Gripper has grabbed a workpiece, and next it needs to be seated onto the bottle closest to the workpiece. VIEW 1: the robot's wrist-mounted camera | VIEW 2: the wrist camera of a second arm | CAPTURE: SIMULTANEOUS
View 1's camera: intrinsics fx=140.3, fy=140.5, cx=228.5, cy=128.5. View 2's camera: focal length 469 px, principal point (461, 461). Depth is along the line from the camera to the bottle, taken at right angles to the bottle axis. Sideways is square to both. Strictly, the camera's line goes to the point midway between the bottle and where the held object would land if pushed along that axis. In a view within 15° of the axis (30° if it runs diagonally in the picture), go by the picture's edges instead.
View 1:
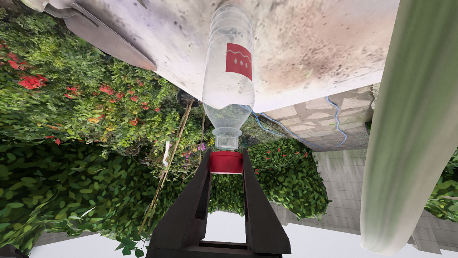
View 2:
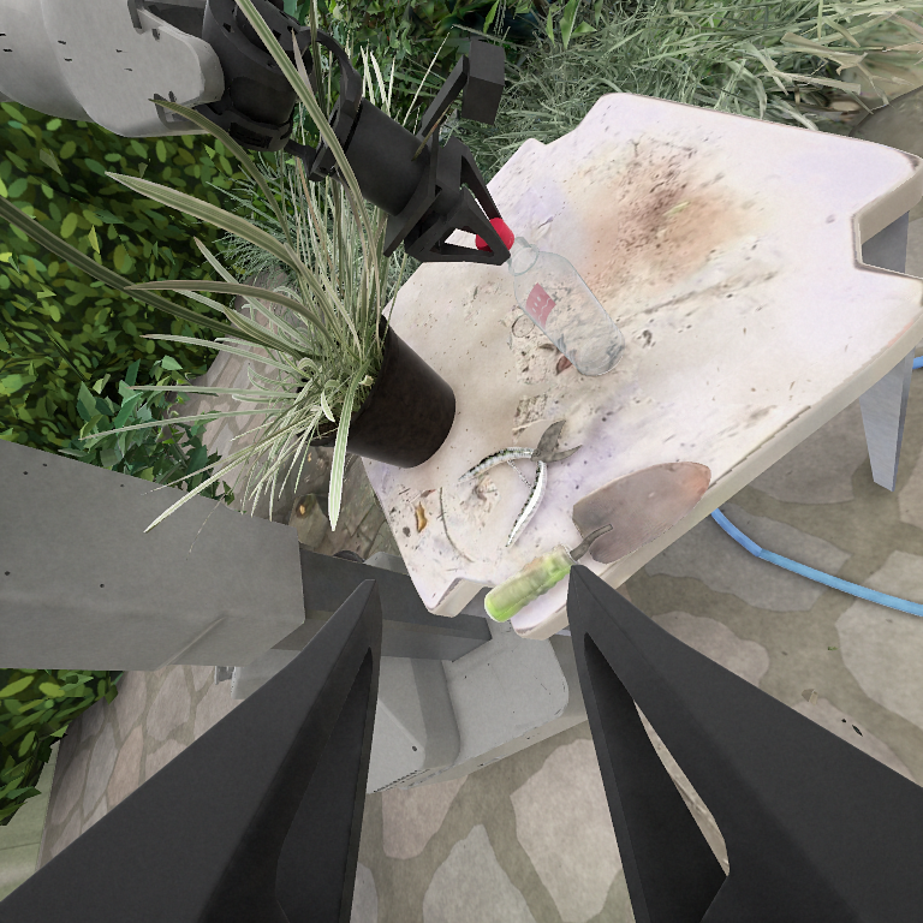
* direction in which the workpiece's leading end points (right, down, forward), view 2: [0.61, 0.35, 0.71]
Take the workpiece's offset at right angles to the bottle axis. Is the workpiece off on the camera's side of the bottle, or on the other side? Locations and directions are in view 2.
the other side
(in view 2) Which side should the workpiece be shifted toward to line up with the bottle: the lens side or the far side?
the lens side
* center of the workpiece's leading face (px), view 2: (499, 246)
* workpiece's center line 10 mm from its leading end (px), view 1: (226, 164)
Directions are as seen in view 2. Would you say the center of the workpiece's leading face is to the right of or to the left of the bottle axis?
left
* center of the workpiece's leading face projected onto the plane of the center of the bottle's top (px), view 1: (227, 145)
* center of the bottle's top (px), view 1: (226, 147)
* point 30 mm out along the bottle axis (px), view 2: (494, 225)
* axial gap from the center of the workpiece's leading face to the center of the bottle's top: 9 mm
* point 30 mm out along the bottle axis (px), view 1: (225, 177)
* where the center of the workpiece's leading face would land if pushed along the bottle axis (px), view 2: (505, 252)
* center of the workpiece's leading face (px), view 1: (226, 154)
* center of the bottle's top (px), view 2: (513, 248)
